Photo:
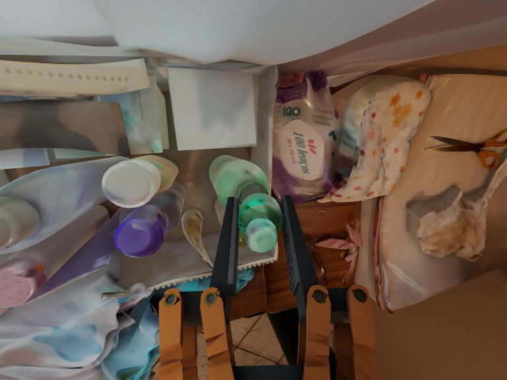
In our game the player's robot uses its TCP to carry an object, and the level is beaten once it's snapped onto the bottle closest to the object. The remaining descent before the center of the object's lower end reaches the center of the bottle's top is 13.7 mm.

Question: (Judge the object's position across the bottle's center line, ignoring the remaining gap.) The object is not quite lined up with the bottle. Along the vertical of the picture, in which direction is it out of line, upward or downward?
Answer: Downward
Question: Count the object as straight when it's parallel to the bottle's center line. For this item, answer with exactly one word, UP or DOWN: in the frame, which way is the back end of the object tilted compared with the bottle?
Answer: DOWN
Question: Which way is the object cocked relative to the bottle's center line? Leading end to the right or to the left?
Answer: right
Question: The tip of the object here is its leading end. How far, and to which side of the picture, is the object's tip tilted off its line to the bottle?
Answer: 16.6° to the right
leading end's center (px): (259, 212)
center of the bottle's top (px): (254, 198)
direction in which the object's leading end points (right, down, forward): [0.00, -0.29, 0.96]
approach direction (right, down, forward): [-0.28, -0.22, 0.93]
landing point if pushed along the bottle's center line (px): (254, 207)
